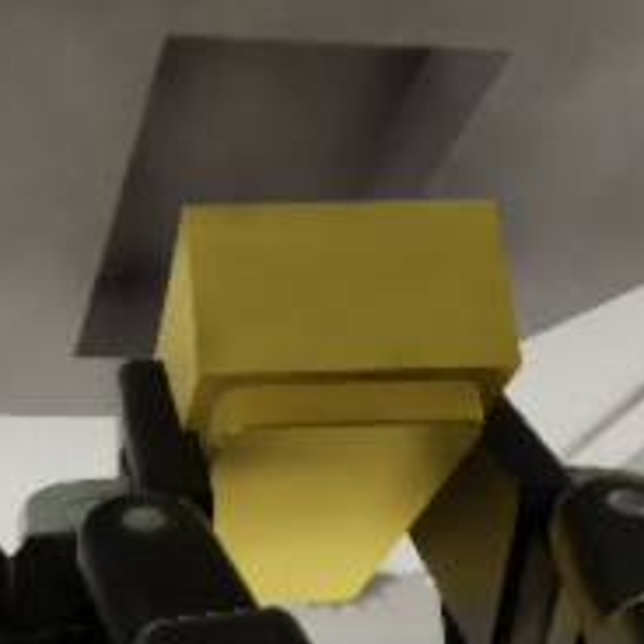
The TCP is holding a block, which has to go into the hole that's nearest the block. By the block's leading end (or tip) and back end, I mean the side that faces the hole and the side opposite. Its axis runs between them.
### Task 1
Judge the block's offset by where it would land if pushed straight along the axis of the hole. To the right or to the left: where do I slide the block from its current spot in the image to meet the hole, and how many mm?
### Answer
To the left, 2 mm
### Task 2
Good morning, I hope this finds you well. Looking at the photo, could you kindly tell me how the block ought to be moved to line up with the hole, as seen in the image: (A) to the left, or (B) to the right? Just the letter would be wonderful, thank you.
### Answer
A
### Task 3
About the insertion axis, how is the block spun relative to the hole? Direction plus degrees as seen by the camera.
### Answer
CCW 6°
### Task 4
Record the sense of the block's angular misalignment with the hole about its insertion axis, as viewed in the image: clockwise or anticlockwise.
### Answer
anticlockwise
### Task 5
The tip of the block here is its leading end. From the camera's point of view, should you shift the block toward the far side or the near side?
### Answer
The near side
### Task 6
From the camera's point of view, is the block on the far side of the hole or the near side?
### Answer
The far side
